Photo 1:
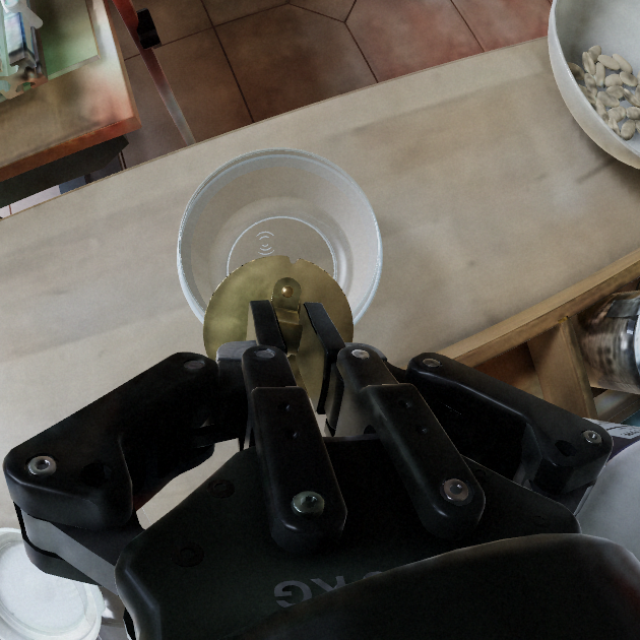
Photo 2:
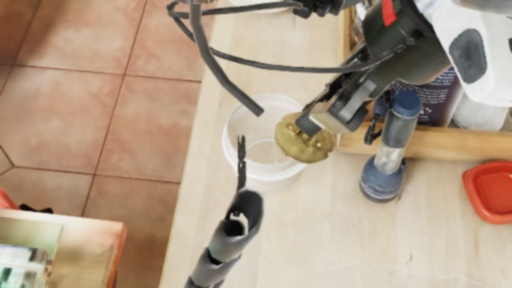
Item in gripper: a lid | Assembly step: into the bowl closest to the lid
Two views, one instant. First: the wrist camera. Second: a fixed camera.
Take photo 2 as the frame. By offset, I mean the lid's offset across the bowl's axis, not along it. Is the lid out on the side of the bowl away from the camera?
No

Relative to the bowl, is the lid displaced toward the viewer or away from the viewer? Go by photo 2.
Toward the viewer

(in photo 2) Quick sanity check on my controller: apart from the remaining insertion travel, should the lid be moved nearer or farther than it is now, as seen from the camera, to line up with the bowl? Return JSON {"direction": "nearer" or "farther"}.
{"direction": "farther"}

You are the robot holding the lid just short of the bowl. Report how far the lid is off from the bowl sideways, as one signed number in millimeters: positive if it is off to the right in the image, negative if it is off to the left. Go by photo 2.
+34.7 mm

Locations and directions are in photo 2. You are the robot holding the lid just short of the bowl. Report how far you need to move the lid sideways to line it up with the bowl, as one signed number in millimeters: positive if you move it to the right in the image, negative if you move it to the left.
-34.7 mm

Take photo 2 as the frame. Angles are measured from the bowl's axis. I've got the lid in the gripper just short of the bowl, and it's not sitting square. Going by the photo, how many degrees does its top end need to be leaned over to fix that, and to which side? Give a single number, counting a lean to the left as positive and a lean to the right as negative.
10°

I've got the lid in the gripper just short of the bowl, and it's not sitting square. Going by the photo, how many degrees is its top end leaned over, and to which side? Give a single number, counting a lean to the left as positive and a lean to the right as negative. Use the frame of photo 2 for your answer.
-10°
